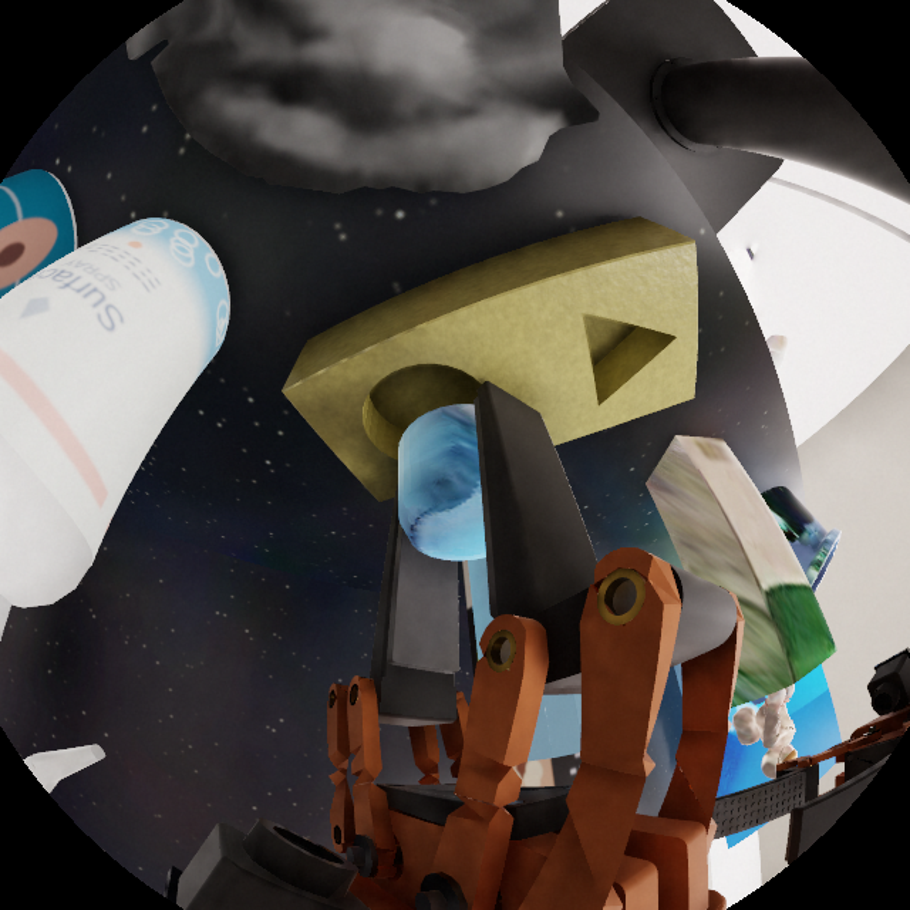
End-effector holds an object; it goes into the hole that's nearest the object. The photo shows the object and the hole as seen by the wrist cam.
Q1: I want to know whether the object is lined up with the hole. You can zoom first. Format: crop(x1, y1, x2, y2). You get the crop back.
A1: crop(320, 280, 610, 570)
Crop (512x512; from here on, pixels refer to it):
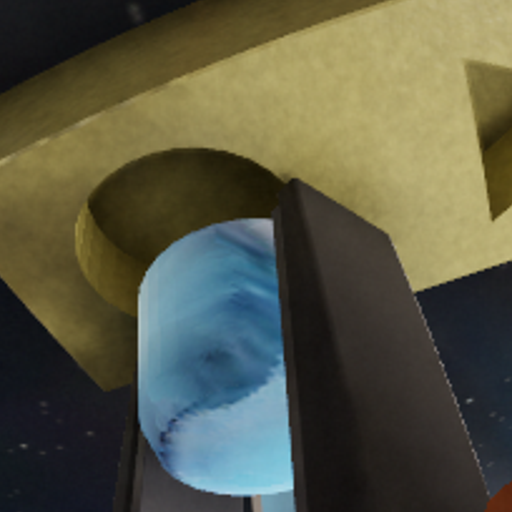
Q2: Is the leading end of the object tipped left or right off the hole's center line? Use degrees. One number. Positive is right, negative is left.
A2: -1
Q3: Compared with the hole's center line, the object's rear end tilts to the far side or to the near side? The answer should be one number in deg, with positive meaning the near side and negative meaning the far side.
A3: -1
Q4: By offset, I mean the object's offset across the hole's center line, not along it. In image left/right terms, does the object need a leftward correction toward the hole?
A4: Yes
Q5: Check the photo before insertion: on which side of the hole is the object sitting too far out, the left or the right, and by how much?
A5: The right, 8.9 mm
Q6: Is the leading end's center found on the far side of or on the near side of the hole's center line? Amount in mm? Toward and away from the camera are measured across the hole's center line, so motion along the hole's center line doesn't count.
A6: far side, 10.5 mm
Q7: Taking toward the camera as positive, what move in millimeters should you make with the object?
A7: 10.5 mm
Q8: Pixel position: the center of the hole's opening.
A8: (191, 247)
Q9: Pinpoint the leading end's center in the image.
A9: (245, 302)
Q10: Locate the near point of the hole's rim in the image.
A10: (180, 147)
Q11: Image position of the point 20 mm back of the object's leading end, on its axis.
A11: (258, 391)
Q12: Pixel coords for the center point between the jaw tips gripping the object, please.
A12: (253, 308)
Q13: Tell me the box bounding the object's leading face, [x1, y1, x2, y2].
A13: [138, 218, 349, 369]
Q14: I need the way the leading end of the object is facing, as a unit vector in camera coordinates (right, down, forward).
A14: [-0.10, -0.72, 0.68]
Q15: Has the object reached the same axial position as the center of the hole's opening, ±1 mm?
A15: no
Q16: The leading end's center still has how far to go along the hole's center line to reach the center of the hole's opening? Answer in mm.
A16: 4.0 mm
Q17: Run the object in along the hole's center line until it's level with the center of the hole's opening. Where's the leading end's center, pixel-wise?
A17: (243, 287)
